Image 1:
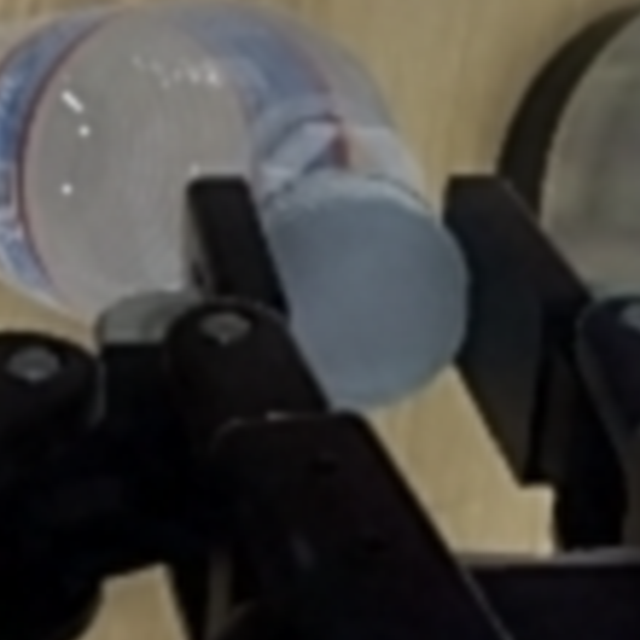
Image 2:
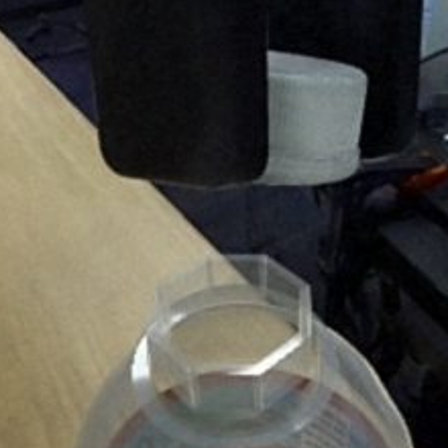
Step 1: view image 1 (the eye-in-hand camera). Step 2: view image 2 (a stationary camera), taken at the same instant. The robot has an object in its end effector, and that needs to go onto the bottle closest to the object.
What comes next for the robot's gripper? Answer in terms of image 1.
Tilt the object's back end 12° toward the top of the picture and 17° away from the viewer, pivoting on its leading end. Move the object 10 mm toward the top of the picture and 10 mm away from the viewer. Then guide it straight on.
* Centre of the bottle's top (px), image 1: [357, 203]
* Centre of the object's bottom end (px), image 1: [338, 277]
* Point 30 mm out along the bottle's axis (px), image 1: [488, 225]
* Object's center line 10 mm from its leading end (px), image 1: [354, 300]
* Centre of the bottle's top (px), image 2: [230, 308]
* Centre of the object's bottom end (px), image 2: [249, 153]
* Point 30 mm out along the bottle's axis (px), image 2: [213, 108]
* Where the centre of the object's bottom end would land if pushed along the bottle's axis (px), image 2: [253, 241]
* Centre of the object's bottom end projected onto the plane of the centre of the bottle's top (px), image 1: [280, 261]
